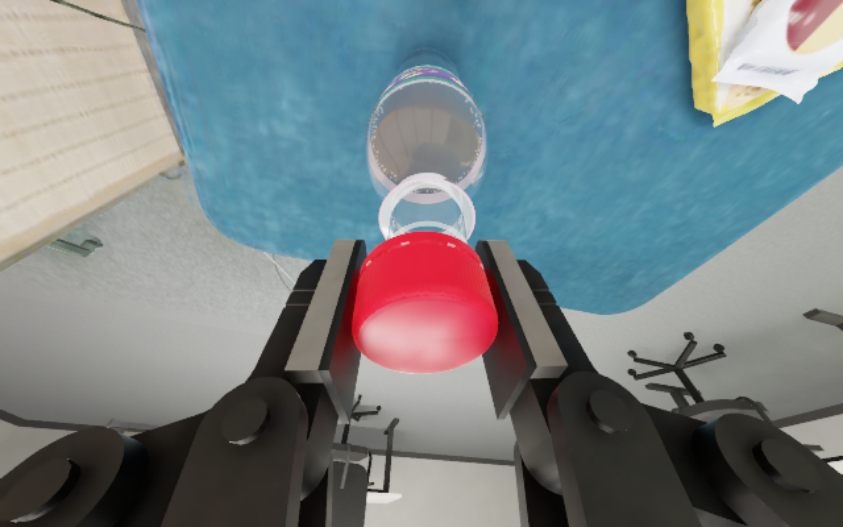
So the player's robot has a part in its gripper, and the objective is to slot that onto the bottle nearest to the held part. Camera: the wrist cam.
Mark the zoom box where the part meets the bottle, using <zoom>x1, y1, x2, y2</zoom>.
<zoom>320, 140, 560, 380</zoom>
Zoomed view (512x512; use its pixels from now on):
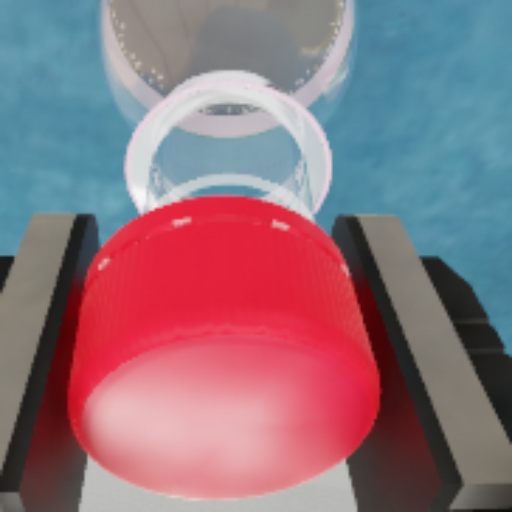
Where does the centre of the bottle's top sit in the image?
(228, 247)
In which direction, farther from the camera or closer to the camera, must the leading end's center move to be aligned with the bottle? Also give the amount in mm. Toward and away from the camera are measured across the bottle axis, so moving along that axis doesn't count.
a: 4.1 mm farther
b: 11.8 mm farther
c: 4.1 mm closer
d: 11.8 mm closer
a
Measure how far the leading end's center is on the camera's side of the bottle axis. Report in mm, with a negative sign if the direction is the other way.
4.1
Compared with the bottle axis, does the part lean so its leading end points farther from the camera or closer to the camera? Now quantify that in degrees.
farther, 3°
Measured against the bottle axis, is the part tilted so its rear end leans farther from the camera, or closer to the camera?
closer
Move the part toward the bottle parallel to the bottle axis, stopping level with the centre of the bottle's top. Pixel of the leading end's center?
(219, 224)
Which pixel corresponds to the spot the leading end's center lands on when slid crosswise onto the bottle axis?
(229, 327)
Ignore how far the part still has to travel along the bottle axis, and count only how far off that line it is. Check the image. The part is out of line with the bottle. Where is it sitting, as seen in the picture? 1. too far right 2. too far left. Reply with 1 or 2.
2
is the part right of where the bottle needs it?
no
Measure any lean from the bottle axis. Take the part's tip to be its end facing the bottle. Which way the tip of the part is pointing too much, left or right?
It points too much to the left.
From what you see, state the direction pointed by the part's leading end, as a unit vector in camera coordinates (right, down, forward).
[-0.05, -0.65, 0.76]
